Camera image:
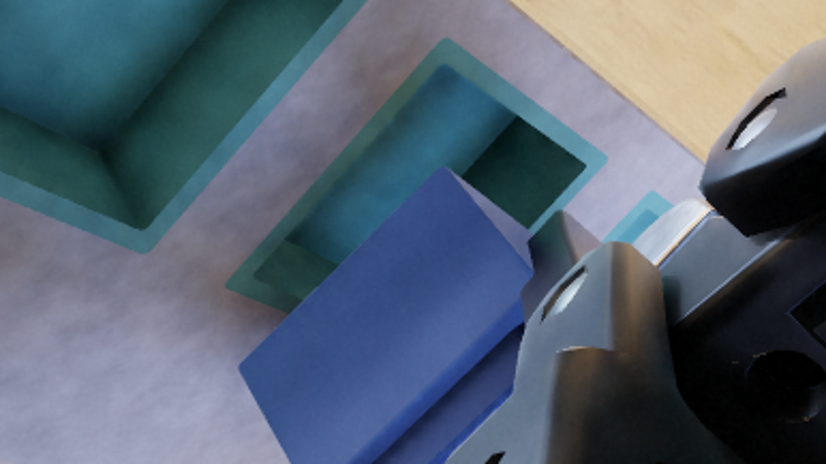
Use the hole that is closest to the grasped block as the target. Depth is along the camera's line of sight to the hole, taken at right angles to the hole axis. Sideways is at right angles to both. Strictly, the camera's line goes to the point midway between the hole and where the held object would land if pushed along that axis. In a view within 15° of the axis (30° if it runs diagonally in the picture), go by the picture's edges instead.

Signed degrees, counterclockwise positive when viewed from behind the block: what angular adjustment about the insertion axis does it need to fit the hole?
+4

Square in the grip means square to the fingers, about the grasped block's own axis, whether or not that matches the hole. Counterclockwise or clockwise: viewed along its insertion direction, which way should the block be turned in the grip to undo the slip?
It should be turned counterclockwise in the grip.

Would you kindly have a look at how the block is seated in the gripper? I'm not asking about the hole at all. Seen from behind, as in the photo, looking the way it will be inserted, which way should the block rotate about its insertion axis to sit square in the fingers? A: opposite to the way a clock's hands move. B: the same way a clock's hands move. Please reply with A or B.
A

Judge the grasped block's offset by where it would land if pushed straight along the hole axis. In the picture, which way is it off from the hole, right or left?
left

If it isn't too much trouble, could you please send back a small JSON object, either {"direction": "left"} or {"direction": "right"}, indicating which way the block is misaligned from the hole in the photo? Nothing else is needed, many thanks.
{"direction": "left"}

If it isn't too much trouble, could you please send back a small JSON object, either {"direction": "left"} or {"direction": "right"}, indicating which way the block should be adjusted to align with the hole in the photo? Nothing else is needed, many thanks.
{"direction": "right"}
